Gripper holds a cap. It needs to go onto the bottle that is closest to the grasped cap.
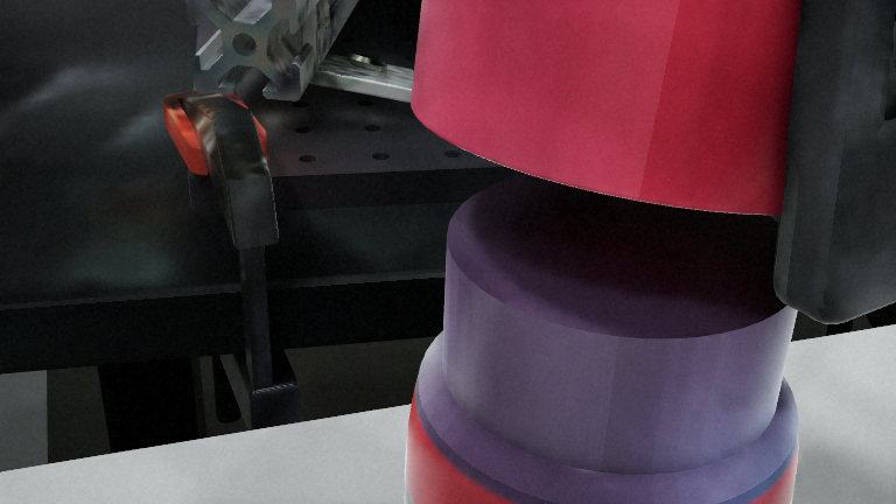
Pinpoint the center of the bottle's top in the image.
[623, 239]
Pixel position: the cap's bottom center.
[636, 136]
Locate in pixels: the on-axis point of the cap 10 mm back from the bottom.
[654, 48]
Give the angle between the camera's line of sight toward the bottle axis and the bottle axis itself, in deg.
62 degrees
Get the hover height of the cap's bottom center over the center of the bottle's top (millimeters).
12.9 mm
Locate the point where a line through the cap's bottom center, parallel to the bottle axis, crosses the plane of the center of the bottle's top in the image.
[623, 235]
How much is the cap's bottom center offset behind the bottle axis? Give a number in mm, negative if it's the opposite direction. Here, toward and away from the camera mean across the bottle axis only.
1.1
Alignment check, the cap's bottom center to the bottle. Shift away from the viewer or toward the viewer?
toward
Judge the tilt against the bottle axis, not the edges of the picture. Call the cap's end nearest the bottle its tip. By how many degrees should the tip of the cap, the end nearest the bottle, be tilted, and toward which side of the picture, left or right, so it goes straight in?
4° to the right
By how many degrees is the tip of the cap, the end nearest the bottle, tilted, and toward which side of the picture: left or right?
4° to the left
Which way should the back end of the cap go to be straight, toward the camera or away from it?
Toward the camera, by 9°.
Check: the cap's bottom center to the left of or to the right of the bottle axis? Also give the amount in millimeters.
left, 0.1 mm
